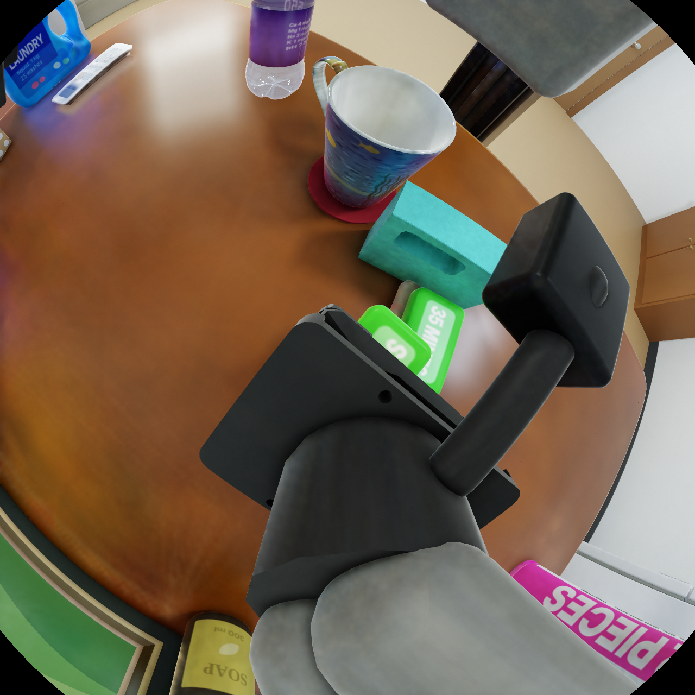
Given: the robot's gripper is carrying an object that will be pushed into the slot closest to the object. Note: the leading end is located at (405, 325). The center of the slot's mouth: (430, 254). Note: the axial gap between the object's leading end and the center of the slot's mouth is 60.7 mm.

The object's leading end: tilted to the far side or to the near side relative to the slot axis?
Near side
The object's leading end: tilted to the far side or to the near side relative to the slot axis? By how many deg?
Near side, 7°
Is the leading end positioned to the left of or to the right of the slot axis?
Right
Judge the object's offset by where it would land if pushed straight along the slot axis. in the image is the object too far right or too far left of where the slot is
too far right
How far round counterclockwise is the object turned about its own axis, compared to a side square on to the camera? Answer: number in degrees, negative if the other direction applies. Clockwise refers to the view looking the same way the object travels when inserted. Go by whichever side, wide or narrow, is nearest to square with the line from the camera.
-13
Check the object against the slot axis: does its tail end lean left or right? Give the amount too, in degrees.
Left, 18°
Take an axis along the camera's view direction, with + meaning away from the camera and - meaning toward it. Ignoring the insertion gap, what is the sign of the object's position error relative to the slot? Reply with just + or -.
-
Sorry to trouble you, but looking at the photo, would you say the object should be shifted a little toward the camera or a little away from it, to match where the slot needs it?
away
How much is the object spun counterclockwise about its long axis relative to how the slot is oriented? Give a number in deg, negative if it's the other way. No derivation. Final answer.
2
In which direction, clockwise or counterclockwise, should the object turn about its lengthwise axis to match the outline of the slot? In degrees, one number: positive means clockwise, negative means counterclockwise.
2
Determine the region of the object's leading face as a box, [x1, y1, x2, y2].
[379, 303, 432, 347]
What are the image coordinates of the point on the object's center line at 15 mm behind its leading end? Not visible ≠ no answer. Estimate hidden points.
(390, 344)
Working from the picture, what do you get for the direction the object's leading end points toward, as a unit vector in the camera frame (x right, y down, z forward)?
[0.64, -0.77, -0.01]
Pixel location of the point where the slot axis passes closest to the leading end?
(402, 329)
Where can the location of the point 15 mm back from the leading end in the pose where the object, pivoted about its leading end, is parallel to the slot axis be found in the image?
(397, 347)
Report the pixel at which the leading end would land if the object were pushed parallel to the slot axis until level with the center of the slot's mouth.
(434, 247)
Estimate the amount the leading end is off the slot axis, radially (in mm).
11 mm
